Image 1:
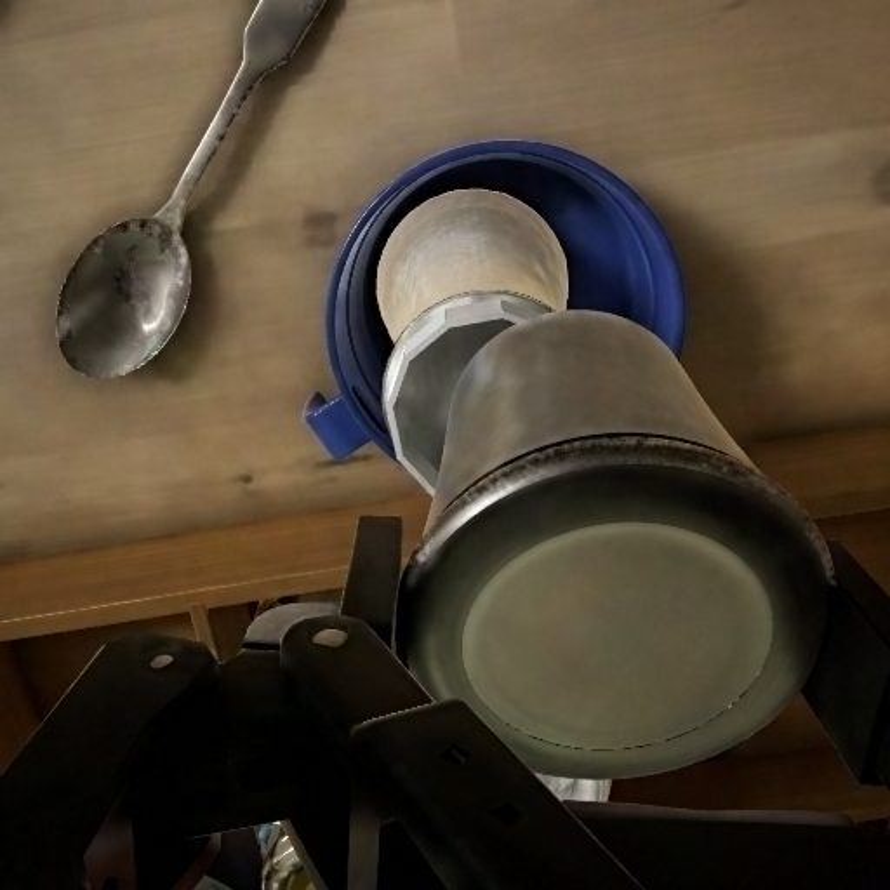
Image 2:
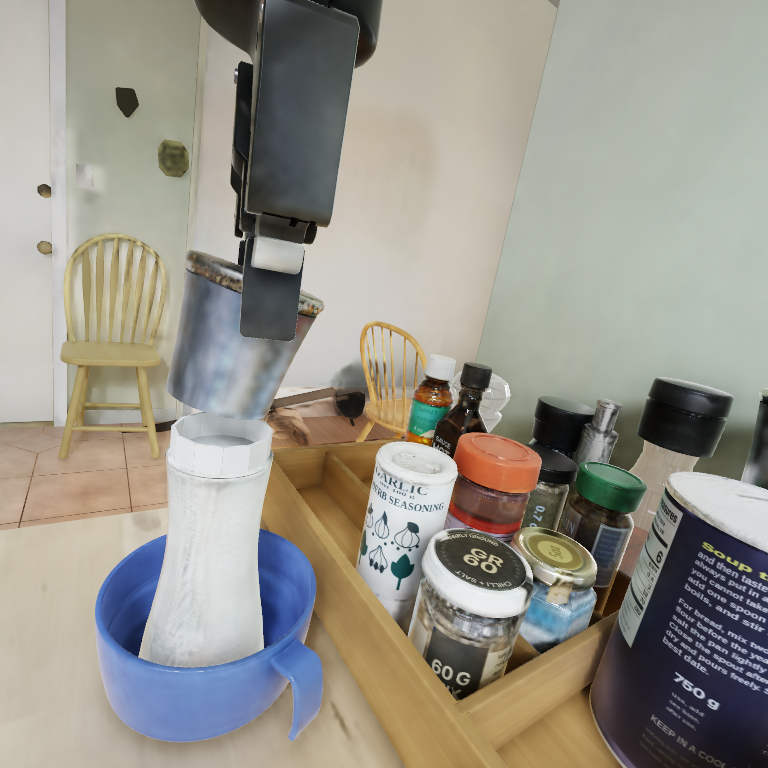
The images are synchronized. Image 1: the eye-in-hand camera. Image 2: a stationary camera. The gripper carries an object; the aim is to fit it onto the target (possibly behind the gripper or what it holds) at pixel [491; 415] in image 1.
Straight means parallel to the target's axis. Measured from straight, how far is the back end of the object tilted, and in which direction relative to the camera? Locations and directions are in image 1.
12°, away from the camera
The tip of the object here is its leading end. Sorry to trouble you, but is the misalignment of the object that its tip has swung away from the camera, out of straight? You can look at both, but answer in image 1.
No
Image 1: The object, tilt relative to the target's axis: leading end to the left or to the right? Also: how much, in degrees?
Right, 3°
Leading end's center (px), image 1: (569, 419)
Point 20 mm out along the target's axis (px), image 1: (496, 449)
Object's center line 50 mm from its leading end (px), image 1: (603, 585)
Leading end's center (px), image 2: (218, 399)
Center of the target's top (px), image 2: (224, 428)
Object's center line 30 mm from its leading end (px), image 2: (238, 341)
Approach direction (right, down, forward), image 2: [-0.18, 0.95, 0.24]
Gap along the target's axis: 8.9 mm
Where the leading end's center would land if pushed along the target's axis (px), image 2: (217, 416)
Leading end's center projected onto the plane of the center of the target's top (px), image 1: (564, 406)
